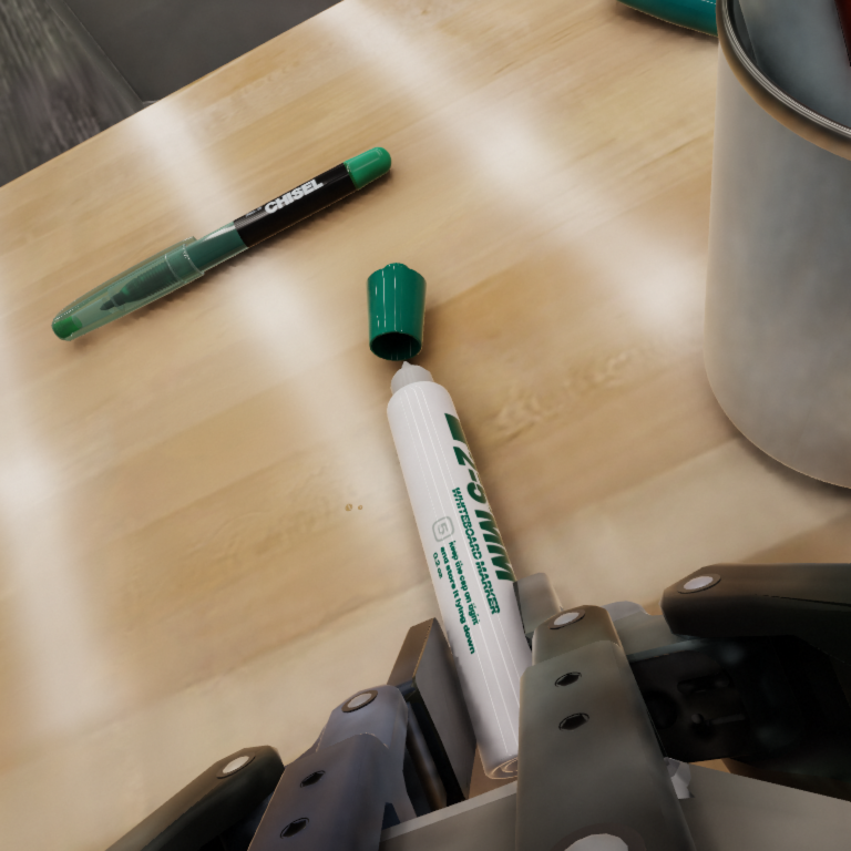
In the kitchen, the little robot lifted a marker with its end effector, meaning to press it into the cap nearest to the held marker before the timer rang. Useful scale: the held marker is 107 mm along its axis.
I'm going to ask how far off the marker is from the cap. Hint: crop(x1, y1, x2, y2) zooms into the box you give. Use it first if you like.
crop(320, 250, 560, 490)
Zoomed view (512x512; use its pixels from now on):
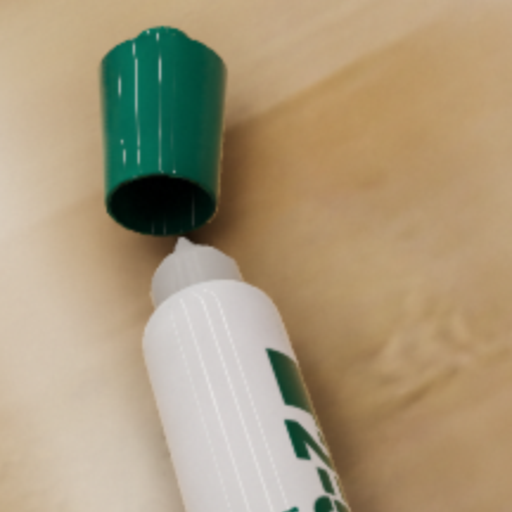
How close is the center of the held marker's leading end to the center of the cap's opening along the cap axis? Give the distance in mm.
5.1 mm
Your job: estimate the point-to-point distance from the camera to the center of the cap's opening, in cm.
19.7 cm
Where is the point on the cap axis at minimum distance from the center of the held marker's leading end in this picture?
[160, 238]
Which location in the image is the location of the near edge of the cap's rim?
[161, 175]
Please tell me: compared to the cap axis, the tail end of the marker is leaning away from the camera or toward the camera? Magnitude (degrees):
toward, 12°
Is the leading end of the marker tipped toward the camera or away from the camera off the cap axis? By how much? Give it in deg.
away, 12°
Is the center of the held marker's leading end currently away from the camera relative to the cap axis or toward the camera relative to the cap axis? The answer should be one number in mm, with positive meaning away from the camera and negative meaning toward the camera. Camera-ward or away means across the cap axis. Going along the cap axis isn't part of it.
0.3
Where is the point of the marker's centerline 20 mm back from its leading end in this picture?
[217, 353]
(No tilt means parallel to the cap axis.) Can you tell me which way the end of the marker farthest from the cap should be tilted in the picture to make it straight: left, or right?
Left
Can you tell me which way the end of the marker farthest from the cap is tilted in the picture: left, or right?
Right
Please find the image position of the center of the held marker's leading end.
[181, 240]
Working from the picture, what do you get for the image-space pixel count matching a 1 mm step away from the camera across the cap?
4.3
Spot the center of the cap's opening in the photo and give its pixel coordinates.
[161, 206]
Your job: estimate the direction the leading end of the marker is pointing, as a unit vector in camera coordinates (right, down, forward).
[-0.24, -0.75, 0.62]
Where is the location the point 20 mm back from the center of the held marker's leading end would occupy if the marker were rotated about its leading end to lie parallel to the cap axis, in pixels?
[181, 374]
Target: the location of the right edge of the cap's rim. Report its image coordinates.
[213, 206]
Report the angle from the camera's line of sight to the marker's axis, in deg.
46°
